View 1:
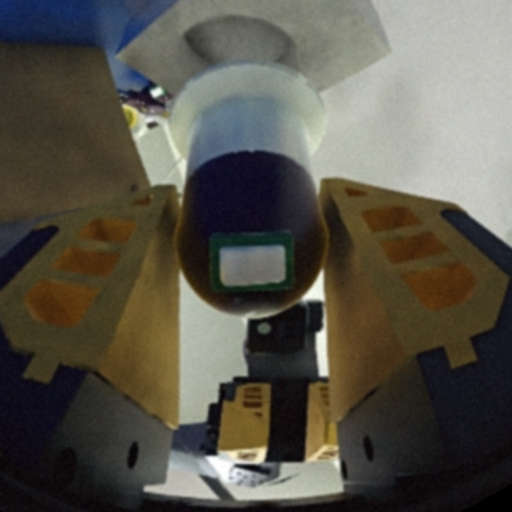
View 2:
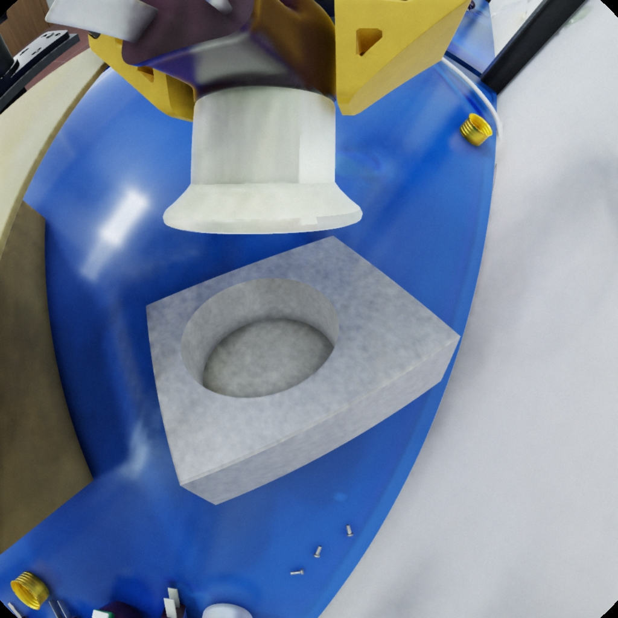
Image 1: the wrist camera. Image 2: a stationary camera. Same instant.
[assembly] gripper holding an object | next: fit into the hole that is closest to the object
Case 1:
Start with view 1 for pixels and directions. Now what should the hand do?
Tilt the object's back end 2° left and 16° farther from the camera, pivoting on its leading end. Shift the object 4.8 mm left and 8.1 mm farther from the camera. Then guide it straight in.
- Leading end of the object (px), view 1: (247, 126)
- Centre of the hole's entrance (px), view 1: (236, 64)
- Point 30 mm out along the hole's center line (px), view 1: (232, 129)
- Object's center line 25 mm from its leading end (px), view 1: (249, 187)
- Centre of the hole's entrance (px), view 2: (256, 327)
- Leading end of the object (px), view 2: (262, 213)
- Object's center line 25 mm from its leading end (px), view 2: (264, 114)
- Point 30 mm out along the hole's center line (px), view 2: (233, 240)
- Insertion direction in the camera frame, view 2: [0.08, 0.74, 0.67]
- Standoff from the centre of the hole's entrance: 33.5 mm
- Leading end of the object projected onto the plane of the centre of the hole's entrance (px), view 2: (280, 311)
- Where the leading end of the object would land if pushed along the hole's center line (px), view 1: (249, 50)
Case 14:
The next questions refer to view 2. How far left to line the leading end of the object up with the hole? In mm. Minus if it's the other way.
8.3
